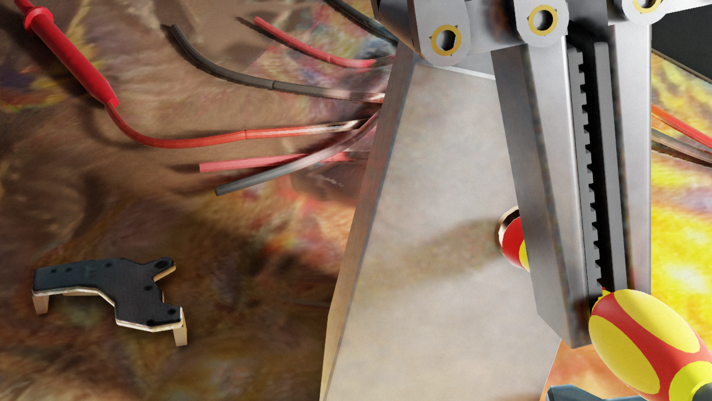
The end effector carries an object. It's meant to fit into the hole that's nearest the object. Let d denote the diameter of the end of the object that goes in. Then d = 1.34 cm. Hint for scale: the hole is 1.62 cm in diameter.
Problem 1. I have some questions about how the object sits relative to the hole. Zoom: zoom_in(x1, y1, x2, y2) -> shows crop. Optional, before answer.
zoom_in(410, 140, 560, 290)
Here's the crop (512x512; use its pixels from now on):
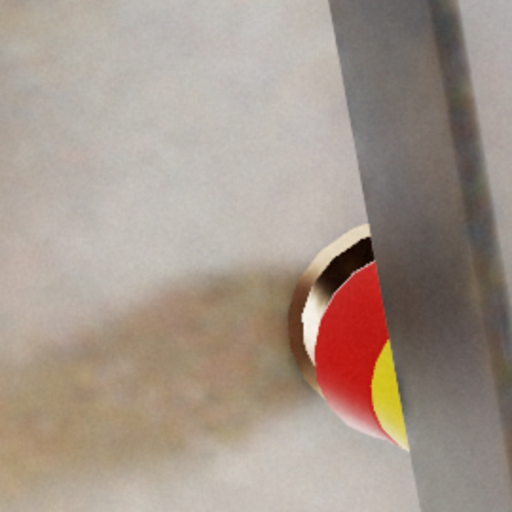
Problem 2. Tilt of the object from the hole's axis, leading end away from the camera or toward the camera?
Away
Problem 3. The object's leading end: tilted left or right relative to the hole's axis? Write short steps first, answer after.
Leading end at (397, 335)
10 mm back along its center line: (452, 384)
If it were straight, that would be at (402, 421)
The difference has a component of 52.1 px right
At about 15.12 px/mm, that's 52.1 / 15.12 = 3.4 mm
Its back end leans asin(3.4 / 10) = 20° that way, so its leading end points left
Final answer: Left
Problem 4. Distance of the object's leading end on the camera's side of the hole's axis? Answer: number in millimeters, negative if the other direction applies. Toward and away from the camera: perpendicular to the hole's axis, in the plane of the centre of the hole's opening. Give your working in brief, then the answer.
Leading end at (397, 335), hole at (421, 323)
Gap along the axis ≈ 6.4 mm
Pushed straight in, it lands at (394, 283)
Its miss has a component of 41.9 px toward the camera
Scale that way ≈ 11.98 px/mm
Offset = 41.9 / 11.98 = 3.5 mm
Final answer: 3.5
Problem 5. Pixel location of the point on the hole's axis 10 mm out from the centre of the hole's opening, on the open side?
(426, 407)
